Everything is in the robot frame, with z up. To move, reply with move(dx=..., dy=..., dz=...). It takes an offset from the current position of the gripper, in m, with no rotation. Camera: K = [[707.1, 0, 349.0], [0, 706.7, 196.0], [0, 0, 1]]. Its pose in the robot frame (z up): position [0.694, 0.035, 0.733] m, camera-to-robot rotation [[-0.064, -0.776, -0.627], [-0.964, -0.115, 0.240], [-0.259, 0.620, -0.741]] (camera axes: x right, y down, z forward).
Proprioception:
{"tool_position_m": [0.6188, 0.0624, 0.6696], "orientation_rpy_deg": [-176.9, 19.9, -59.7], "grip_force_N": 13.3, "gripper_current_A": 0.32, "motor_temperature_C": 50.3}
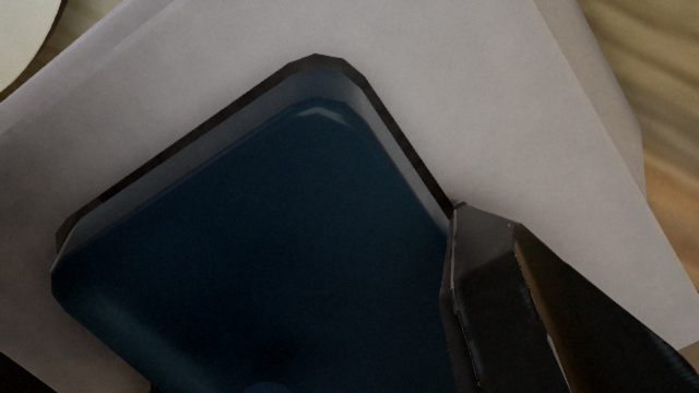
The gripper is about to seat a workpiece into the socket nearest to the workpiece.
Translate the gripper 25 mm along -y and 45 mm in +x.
move(dx=0.0450, dy=-0.0250, dz=0.0000)
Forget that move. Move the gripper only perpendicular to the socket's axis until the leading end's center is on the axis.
move(dx=-0.0024, dy=0.0000, dz=0.0003)
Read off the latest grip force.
13.3 N
